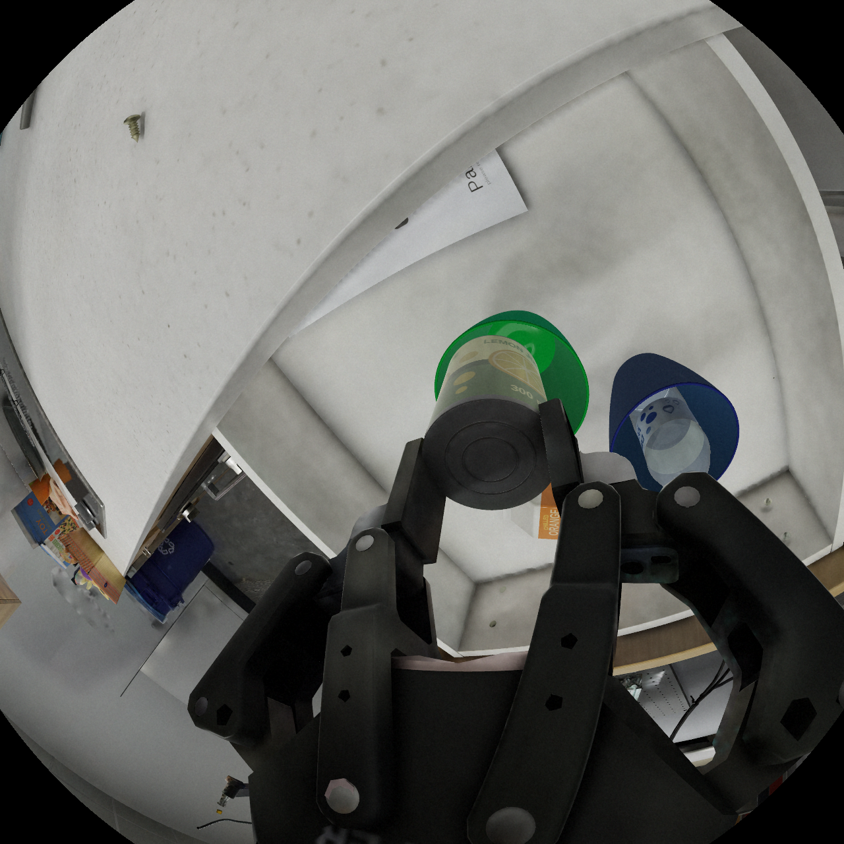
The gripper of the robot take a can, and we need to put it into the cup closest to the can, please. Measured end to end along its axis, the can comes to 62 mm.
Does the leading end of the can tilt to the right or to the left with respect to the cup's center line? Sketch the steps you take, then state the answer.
Leading end at (493, 378)
50 mm back along its center line: (491, 439)
If it were straight, that would be at (472, 438)
The difference has a component of 18.2 px to the right
At about 2.97 px/mm, that's 18.2 / 2.97 = 6.1 mm
Its back end leans asin(6.1 / 50) = 7° that way, so its leading end points to the left
Final answer: left
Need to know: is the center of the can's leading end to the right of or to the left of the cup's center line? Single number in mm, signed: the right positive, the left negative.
-10.2
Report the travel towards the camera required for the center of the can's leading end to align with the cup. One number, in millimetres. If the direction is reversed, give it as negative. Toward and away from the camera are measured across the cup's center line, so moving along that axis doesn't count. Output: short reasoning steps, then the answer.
Leading end at (493, 378), cup at (510, 397)
Gap along the axis ≈ 7.5 mm
Pushed straight in, it lands at (495, 372)
Its miss has a component of 20.6 px nearer to the camera
Scale that way ≈ 1.87 px/mm
Offset = 20.6 / 1.87 = 11.0 mm
Final answer: -11.0
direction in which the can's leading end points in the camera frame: [0.19, -0.52, 0.84]
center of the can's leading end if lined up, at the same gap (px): (508, 404)
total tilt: 7 degrees
